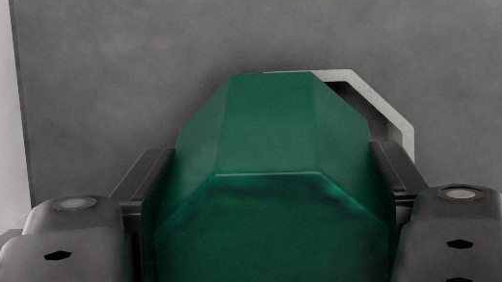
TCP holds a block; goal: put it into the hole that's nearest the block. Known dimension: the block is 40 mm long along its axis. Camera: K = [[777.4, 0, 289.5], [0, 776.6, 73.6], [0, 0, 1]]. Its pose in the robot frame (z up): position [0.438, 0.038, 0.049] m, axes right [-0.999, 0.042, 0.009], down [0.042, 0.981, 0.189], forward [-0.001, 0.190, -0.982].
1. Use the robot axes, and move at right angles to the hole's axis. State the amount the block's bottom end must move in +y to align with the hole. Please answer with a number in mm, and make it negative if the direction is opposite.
+5.4
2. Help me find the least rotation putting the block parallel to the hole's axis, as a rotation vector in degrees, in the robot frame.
[11, -1, 0]
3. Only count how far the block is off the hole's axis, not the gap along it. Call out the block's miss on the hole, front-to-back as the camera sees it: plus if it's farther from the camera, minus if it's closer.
-5.4 mm
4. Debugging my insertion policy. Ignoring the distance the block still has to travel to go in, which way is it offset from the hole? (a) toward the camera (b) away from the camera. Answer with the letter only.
a
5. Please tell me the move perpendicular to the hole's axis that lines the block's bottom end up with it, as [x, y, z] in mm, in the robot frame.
[-7.0, 5.4, 0.0]
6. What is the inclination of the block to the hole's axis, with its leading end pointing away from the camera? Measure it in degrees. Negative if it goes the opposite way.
-11
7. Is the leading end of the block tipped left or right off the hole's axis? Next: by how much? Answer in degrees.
1 degree right
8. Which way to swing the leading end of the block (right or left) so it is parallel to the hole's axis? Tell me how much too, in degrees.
1 degree left
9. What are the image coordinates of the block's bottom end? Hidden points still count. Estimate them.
(275, 157)
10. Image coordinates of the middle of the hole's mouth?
(310, 173)
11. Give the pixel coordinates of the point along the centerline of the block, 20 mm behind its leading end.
(274, 210)
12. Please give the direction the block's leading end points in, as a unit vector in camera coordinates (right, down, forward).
[0.00, -0.38, 0.93]
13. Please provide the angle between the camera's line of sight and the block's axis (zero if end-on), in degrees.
28
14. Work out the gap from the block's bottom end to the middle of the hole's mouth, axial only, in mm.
5.0
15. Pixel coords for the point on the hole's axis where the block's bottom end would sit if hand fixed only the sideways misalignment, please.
(311, 180)
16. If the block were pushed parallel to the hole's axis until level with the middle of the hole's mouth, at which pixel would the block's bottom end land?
(275, 149)
